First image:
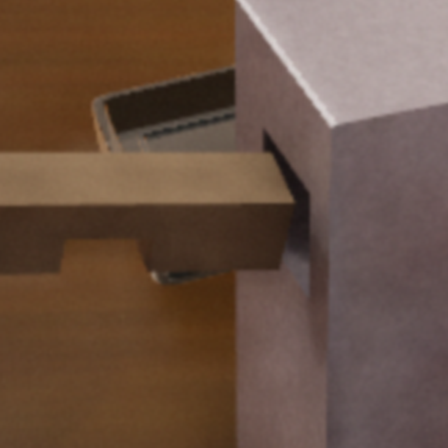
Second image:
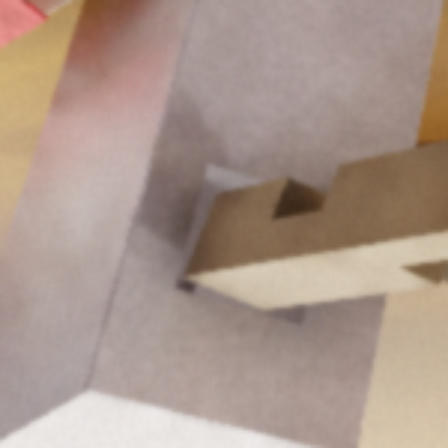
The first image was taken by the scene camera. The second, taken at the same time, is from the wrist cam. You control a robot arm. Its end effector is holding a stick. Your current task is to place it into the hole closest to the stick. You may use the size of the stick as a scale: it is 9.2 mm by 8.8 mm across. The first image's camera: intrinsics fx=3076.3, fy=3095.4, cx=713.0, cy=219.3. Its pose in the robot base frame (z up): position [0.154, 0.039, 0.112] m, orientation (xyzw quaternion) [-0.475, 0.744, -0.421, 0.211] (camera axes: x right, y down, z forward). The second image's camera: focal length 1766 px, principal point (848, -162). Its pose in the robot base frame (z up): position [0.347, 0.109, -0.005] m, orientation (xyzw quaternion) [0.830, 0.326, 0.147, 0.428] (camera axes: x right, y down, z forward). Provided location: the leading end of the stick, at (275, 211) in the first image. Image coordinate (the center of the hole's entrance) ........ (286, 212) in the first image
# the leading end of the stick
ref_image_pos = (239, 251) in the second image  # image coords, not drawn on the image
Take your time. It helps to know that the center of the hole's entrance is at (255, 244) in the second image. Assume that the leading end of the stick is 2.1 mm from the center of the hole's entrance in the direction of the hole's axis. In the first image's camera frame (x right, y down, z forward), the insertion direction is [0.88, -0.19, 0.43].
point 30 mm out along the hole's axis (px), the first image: (15, 268)
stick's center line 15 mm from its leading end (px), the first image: (139, 212)
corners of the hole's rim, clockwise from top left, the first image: (263, 127), (310, 193), (309, 298), (263, 230)
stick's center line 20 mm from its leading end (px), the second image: (341, 232)
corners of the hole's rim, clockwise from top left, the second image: (207, 163), (328, 203), (302, 325), (174, 288)
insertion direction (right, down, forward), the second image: [-0.67, 0.42, 0.61]
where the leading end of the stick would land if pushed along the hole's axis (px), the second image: (230, 257)
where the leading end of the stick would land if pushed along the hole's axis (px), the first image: (293, 207)

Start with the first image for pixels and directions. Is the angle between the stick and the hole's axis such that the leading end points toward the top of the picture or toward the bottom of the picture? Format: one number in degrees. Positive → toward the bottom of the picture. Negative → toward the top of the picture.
10.6

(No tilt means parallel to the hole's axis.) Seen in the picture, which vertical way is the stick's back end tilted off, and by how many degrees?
Up, 10.6°

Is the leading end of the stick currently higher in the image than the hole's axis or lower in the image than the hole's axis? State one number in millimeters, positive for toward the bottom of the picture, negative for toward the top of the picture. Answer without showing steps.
-0.4

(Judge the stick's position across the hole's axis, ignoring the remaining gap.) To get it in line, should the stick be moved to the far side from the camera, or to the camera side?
To the far side from the camera, 3.0 mm.

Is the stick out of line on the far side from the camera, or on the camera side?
On the camera side, 3.0 mm.

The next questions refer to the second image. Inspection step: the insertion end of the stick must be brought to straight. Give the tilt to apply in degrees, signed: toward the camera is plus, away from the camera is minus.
4.2°

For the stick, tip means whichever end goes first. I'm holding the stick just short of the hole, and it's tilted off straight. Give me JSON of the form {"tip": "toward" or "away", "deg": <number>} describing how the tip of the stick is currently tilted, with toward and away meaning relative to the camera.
{"tip": "away", "deg": 4.2}
